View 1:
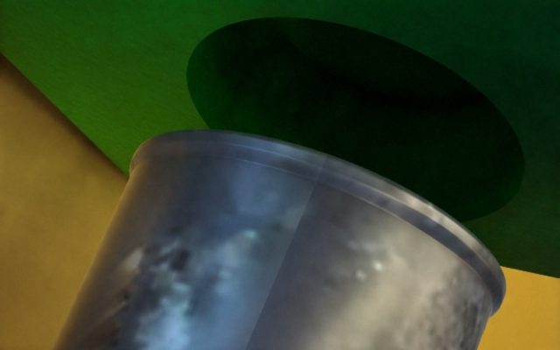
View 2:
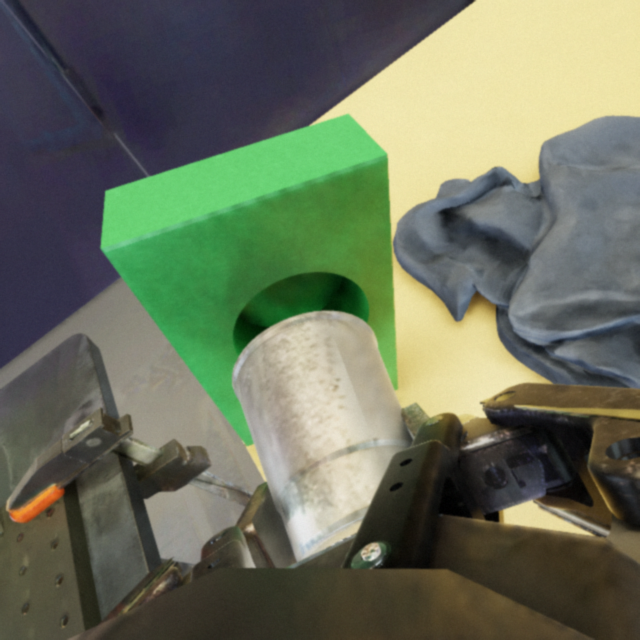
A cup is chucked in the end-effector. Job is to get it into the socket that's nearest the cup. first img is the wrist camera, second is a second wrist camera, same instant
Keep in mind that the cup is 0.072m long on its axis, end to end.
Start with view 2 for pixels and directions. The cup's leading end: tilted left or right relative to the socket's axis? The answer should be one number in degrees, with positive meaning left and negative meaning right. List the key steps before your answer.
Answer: Leading end at (307, 367)
50 mm back along its center line: (348, 474)
If it were straight, that would be at (346, 475)
The difference has a component of 1.6 px right
At about 2.85 px/mm, that's 1.6 / 2.85 = 0.6 mm
Its back end leans asin(0.6 / 50) = 1° that way, so its leading end points left
=> 1
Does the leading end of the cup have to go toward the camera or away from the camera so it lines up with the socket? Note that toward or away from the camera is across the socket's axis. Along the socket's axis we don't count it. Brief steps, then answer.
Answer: View 2: leading end at (307, 367), socket at (303, 329)
View 1: leading end at (307, 235), socket at (342, 139)
Let g be the gap along the axis, d the offset away from view 2's camera, and s the offset to the right in view 2
s ≈ -4.6 mm
In view 2 it looks 15.6 mm out along the axis: 0.76 g + 0.65 d + 0.01 s = 15.6
In view 1 it looks 0.9 mm across the axis (right is positive): -0.86 d + 0.5 s = 0.9
Solving: g = 23.8 mm, d = -3.7 mm
=> Away
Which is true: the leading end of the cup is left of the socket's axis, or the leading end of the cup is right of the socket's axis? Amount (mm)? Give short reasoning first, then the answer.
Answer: Leading end at (307, 367), socket at (303, 329)
Gap along the axis ≈ 23.8 mm
Pushed straight in, it lands at (292, 328)
Its miss has a component of 9.7 px left
Scale that way ≈ 2.11 px/mm
Offset = 9.7 / 2.11 = 4.6 mm
=> Left, 4.6 mm
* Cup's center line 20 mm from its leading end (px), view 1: (265, 343)
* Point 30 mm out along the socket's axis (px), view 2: (322, 378)
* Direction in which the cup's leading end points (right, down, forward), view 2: [-0.31, -0.68, 0.66]
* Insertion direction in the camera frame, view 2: [-0.30, -0.69, 0.66]
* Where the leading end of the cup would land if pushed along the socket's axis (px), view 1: (352, 127)
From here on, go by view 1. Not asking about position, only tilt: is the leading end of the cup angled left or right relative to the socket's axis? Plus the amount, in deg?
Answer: Left, 1 degree
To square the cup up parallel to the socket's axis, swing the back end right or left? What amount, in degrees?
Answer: Left, 1 degree
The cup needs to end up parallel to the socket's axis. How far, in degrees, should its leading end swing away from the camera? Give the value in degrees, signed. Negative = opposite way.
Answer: 0
